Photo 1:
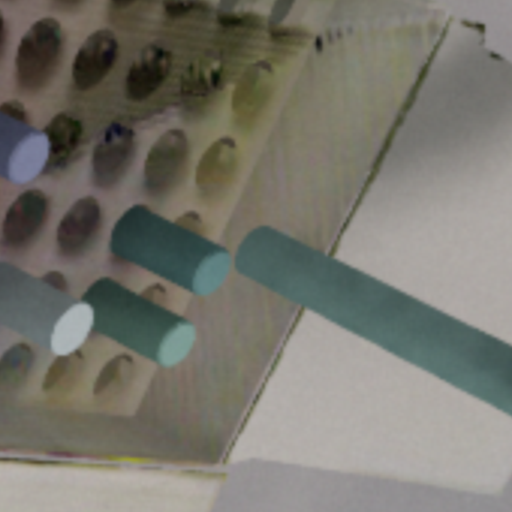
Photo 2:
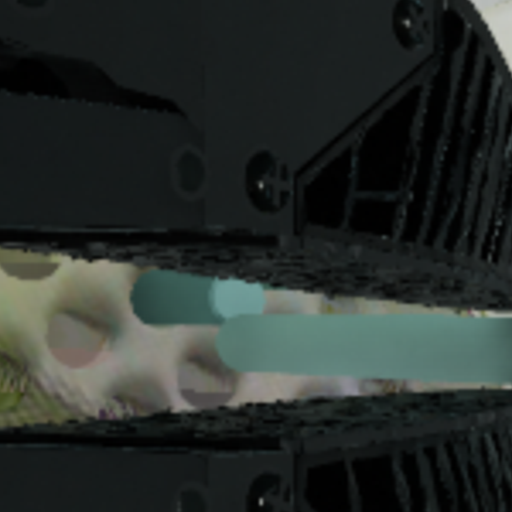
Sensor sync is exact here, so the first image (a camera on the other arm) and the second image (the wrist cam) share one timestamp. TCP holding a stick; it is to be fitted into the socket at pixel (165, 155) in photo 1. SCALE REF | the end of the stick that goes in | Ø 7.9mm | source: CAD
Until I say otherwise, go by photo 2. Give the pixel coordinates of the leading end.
(242, 343)

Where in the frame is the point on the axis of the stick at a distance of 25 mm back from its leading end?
(361, 346)

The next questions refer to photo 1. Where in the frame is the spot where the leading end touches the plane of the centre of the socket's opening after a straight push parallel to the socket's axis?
(133, 191)

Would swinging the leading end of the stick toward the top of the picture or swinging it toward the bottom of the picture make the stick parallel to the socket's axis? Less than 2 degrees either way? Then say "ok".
ok

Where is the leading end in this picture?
(252, 248)

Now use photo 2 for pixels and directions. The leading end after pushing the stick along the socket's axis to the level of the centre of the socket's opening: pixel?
(135, 340)

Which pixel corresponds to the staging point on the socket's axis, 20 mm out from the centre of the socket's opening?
(163, 340)

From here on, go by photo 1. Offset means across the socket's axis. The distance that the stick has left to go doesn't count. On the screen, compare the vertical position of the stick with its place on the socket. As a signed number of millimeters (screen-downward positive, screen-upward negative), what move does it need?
-6.8 mm

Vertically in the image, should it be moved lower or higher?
Higher

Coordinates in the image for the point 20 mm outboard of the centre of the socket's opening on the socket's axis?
(257, 198)

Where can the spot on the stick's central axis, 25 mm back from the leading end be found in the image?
(374, 310)

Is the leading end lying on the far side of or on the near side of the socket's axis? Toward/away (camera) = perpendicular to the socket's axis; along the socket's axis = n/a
Near side

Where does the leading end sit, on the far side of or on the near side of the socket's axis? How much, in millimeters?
2.5 mm to the near side

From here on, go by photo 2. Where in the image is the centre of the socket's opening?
(80, 337)

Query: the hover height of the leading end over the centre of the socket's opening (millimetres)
25.7
